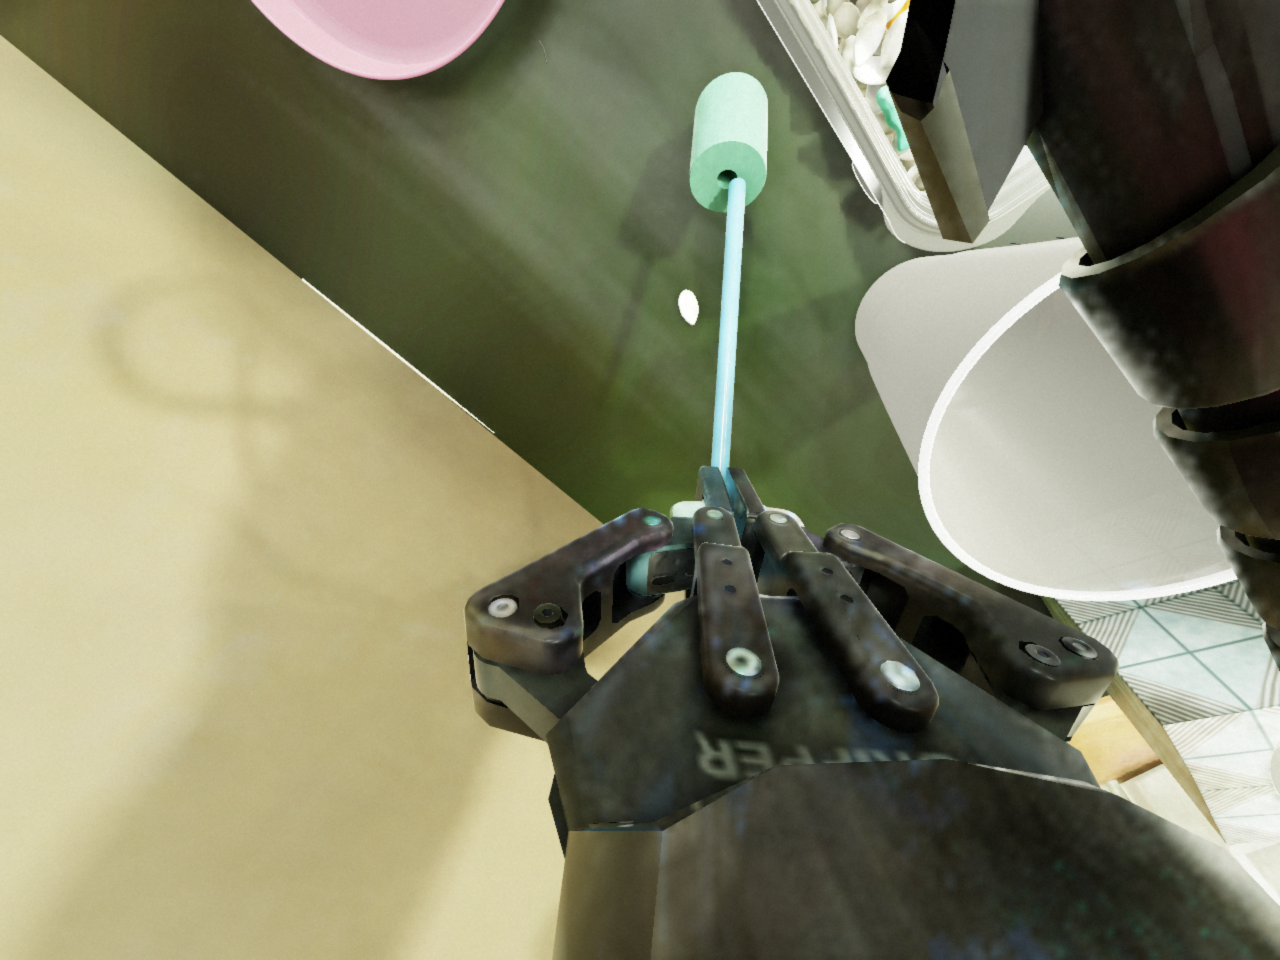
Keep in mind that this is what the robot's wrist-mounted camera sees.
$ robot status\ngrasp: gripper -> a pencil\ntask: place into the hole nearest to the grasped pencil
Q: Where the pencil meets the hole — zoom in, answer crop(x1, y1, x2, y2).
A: crop(670, 150, 790, 270)
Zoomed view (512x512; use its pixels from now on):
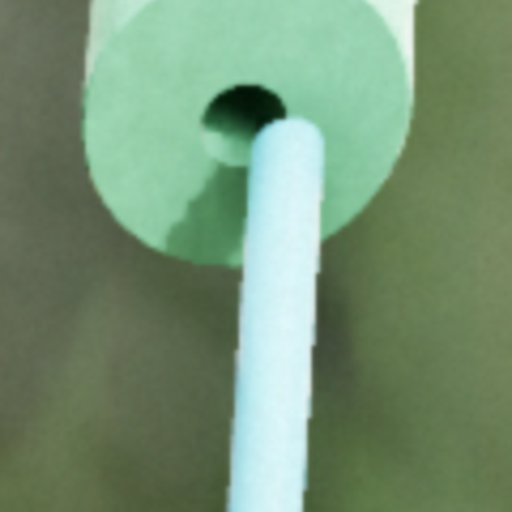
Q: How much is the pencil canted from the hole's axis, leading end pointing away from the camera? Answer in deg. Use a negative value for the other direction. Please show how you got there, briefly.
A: Leading end at (287, 139)
30 mm back along its center line: (269, 435)
If it were straight, that would be at (276, 386)
The difference has a component of 54.4 px farther from the camera
At about 8.78 px/mm, that's 54.4 / 8.78 = 6.2 mm
Its back end leans asin(6.2 / 30) = 12° that way, so its leading end points closer to the camera
Answer: -12
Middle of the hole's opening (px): (243, 126)
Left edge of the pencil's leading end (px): (251, 141)
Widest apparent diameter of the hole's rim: 91 px
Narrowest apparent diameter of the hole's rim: 80 px
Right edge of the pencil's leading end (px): (324, 137)
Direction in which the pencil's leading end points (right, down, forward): [0.08, -0.99, 0.10]
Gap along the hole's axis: 2.1 mm
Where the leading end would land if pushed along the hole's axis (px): (288, 123)
